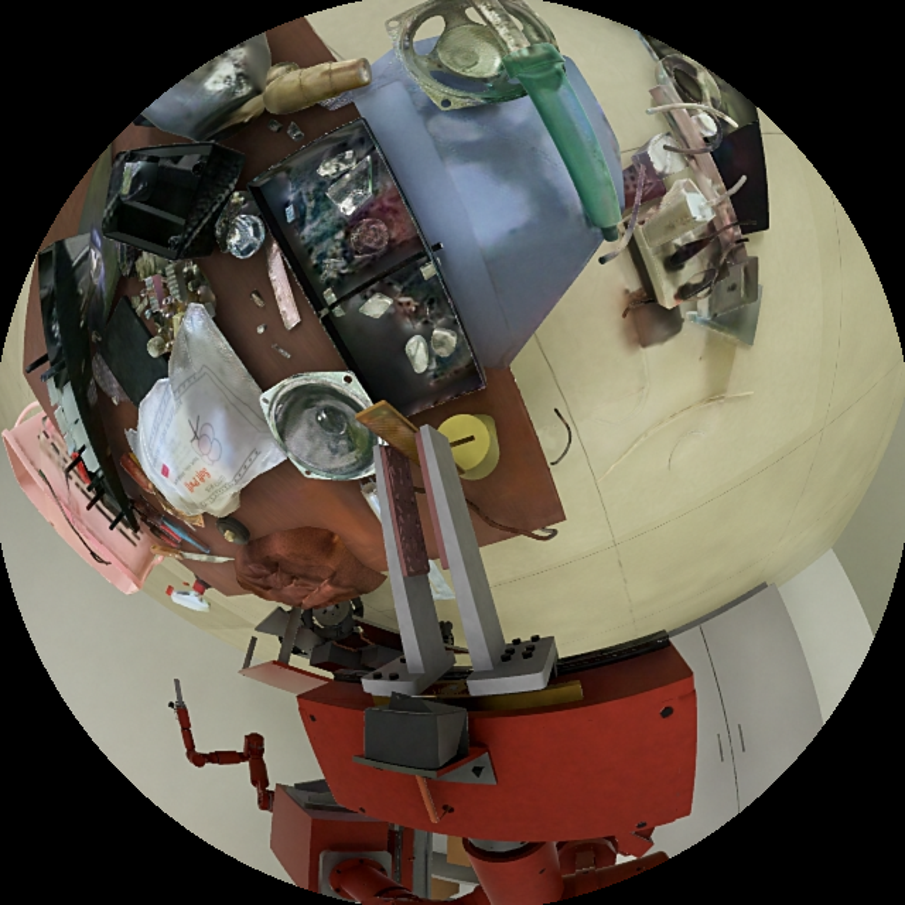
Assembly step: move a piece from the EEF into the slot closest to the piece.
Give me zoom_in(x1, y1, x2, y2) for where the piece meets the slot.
zoom_in(370, 390, 520, 540)
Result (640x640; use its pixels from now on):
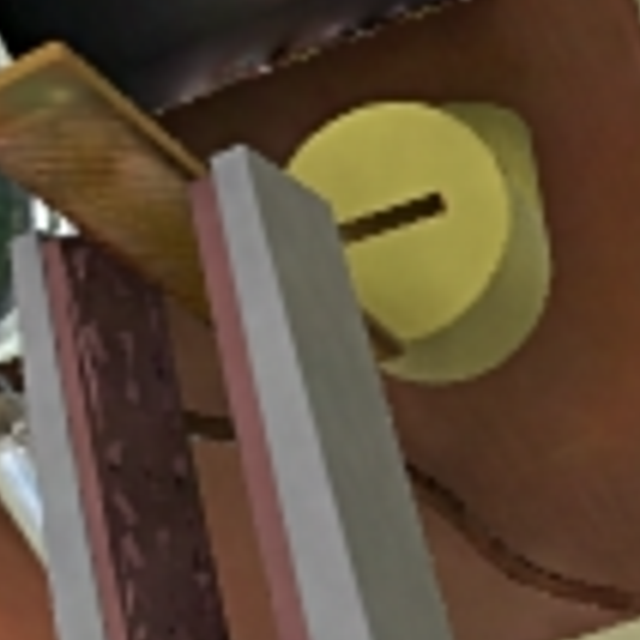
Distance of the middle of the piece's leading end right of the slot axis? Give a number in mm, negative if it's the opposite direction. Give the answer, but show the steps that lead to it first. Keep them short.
Leading end at (352, 371), slot at (384, 220)
Gap along the axis ≈ 3.5 mm
Pushed straight in, it lands at (361, 375)
Its miss has a component of 23.7 px left
Scale that way ≈ 7.35 px/mm
Offset = 23.7 / 7.35 = 3.2 mm
=> -3.2
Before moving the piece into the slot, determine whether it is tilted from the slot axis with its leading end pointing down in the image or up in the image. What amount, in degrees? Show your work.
Leading end at (352, 371)
50 mm back along its center line: (135, 200)
If it were straight, that would be at (181, 277)
The difference has a component of 86.1 px up in the image
At about 10.15 px/mm, that's 86.1 / 10.15 = 8.5 mm
Its tail end leans asin(8.5 / 50) = 10° that way, so its leading end points down in the image
=> Down, 10 deg
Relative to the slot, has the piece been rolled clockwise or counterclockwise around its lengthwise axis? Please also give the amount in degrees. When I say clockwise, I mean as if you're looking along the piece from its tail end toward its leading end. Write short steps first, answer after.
Across its leading end, its midline runs from (299, 389) to (407, 352)
Matched to the slot, that would run from (299, 388) to (407, 353)
So it's rolled about 1° counterclockwise
=> Counterclockwise, 1 deg
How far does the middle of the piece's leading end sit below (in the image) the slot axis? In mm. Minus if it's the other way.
20.5
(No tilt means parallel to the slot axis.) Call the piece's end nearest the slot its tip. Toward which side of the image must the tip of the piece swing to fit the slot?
Left
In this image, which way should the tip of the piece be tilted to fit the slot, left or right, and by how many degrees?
Left, 7 degrees
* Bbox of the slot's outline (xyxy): [324, 191, 446, 250]
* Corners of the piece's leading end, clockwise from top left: (298, 382), (406, 345), (408, 359), (301, 396)
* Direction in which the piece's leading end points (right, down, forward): [0.42, 0.39, 0.82]
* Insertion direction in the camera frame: [0.32, 0.24, 0.92]
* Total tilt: 12 deg
